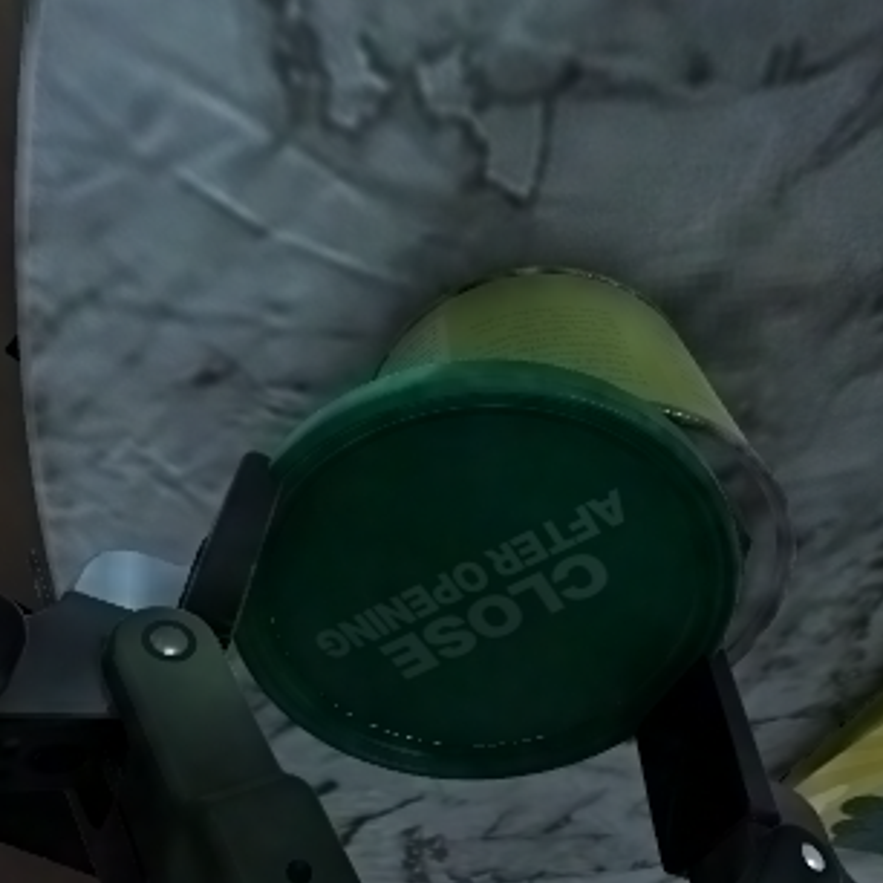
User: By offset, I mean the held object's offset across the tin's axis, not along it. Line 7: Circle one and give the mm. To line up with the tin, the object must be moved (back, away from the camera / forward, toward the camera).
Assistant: Back, away from the camera, 13.1 mm
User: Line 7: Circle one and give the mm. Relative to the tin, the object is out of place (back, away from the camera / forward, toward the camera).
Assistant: Forward, toward the camera, 13.1 mm
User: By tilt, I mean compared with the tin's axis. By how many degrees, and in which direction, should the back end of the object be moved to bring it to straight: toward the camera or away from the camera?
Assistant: 4°, away from the camera
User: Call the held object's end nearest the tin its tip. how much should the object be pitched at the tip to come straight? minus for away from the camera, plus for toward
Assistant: +4°
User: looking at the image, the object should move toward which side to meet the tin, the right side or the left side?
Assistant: the right side
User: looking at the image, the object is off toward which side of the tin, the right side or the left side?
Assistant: the left side
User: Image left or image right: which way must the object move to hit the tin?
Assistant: Image right
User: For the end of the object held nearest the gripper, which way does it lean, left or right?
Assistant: left
